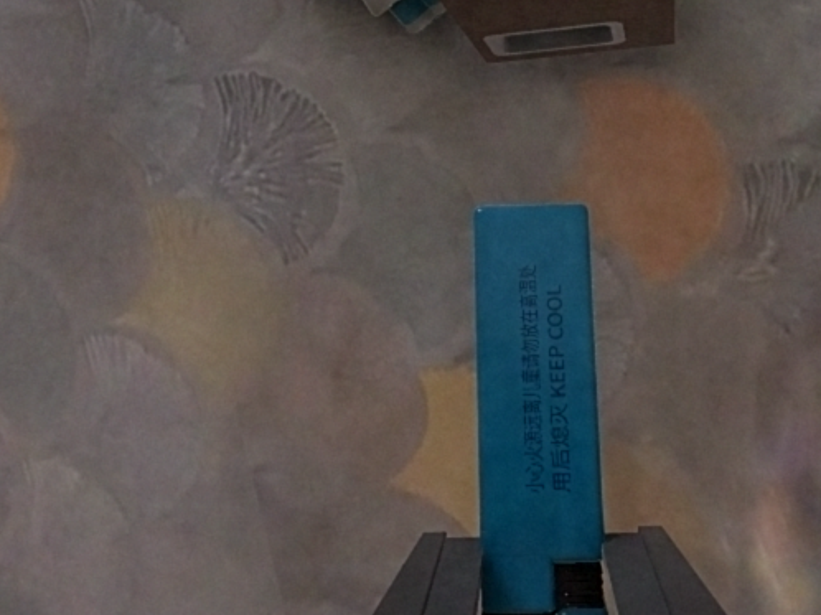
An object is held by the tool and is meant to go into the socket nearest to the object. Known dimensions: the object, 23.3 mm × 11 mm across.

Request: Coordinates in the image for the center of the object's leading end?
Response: (530, 205)
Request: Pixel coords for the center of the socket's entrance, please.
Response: (555, 39)
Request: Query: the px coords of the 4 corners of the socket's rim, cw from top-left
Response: (494, 37), (609, 24), (614, 42), (505, 53)
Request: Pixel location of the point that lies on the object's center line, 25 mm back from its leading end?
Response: (534, 332)
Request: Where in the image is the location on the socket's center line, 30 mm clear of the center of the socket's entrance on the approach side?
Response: (565, 176)
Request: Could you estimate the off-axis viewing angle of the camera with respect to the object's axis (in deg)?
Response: 88
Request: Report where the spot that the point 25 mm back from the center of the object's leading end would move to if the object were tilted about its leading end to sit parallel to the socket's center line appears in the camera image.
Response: (537, 332)
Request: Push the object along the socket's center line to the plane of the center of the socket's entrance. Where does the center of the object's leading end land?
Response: (520, 42)
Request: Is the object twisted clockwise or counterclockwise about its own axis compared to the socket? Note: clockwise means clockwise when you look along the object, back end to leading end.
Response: Clockwise
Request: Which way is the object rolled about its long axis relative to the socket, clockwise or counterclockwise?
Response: Clockwise
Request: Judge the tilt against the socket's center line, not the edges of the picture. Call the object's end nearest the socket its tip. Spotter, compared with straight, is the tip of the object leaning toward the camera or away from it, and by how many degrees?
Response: Toward the camera, 5°
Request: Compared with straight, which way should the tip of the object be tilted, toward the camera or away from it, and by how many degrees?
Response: Away from the camera, 5°
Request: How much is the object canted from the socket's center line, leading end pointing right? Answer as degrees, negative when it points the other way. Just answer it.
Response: 1
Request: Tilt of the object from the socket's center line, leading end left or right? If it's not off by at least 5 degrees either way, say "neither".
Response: neither
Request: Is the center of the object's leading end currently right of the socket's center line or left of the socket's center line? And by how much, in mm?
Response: 7.5 mm left
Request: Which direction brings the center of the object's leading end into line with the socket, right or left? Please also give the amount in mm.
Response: 7.5 mm right
